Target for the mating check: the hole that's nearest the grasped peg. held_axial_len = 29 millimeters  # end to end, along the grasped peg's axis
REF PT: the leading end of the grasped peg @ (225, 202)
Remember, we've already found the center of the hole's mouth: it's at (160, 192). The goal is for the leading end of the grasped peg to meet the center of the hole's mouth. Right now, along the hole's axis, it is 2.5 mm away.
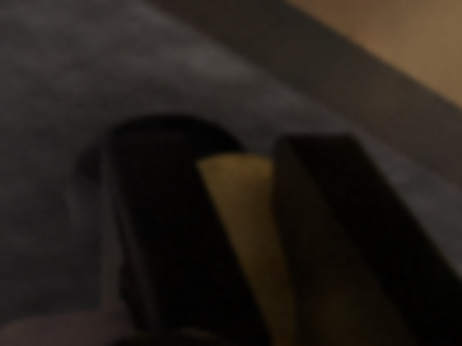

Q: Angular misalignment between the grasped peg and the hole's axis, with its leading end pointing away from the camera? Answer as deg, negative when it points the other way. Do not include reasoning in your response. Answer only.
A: -8.8
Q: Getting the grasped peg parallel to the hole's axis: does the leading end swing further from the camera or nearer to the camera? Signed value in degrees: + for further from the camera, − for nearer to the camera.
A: 8.8
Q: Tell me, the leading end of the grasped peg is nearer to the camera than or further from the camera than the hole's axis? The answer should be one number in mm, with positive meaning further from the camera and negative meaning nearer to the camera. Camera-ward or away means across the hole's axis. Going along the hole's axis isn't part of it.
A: 0
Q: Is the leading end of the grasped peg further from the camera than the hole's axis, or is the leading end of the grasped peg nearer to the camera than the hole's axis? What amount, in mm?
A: 0 mm
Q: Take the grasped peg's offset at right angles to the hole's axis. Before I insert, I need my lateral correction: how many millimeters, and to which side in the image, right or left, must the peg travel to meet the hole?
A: 5 mm, left
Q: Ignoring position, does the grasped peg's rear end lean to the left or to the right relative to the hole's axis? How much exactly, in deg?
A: left, 0.9 degrees
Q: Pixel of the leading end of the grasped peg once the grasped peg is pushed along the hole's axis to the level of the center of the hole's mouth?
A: (223, 185)
